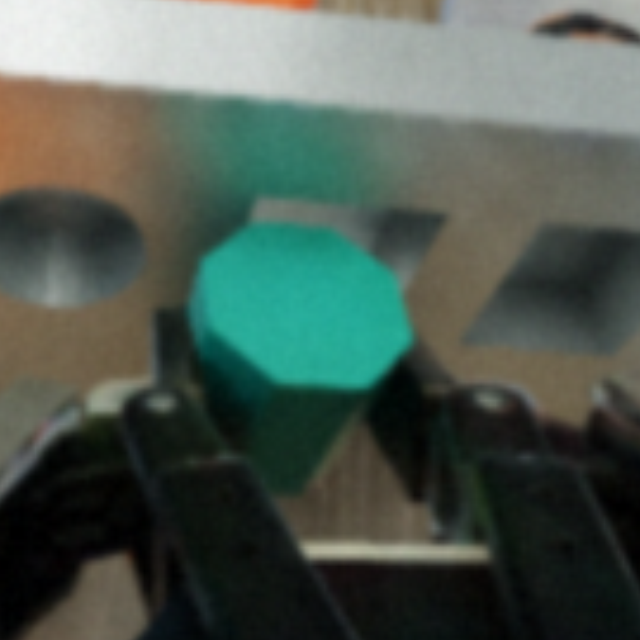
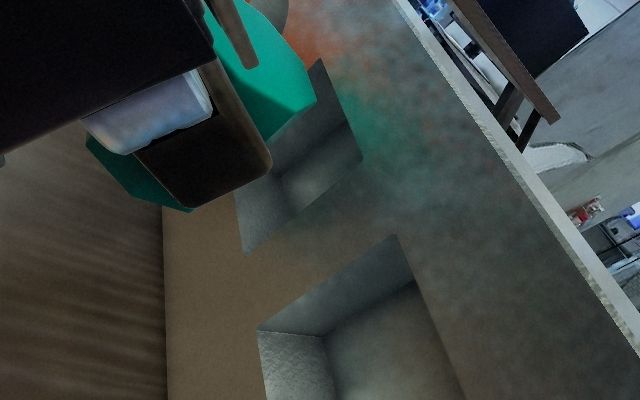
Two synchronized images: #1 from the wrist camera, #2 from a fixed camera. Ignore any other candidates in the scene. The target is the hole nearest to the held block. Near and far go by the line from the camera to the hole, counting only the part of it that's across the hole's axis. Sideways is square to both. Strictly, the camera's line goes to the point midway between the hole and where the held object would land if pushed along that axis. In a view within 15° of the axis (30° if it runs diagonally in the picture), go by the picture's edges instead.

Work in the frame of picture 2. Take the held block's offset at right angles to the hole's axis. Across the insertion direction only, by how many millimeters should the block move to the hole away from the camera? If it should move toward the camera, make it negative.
-11.6 mm
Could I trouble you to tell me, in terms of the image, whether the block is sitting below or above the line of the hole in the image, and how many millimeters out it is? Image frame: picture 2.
Above, 3.2 mm
